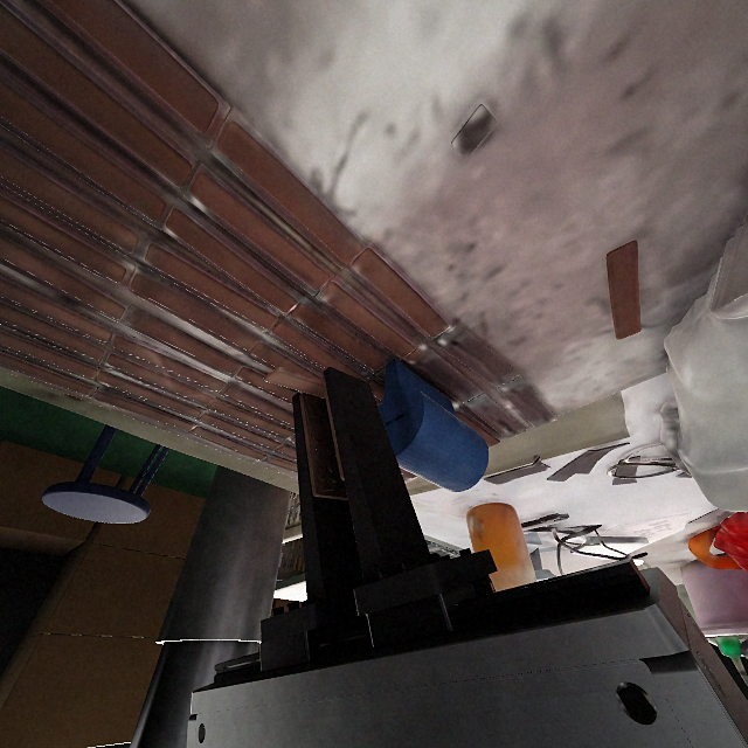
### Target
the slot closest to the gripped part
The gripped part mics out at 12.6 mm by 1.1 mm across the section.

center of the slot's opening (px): [393, 420]
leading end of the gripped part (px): [375, 406]
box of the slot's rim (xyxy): [384, 413, 403, 426]
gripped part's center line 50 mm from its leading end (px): [300, 382]
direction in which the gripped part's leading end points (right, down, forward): [0.63, 0.27, 0.73]
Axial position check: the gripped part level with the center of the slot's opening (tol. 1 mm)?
no
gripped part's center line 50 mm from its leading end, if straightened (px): [297, 359]
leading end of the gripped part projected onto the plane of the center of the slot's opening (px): [391, 415]
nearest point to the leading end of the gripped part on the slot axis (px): [378, 410]
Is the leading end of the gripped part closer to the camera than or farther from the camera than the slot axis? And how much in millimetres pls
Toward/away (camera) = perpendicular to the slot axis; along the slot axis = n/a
farther, 4 mm
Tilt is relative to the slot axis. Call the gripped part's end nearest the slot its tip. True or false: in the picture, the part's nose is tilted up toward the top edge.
True
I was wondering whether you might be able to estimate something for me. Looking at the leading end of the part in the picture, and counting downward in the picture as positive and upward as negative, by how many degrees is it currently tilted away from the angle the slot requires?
-9°
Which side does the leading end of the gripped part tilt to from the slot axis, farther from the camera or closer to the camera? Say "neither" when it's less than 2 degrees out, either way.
farther
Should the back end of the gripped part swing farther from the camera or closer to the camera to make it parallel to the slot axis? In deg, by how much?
farther, 15 degrees
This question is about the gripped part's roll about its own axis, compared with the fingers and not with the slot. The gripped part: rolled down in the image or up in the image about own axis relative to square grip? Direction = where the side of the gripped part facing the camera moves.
down
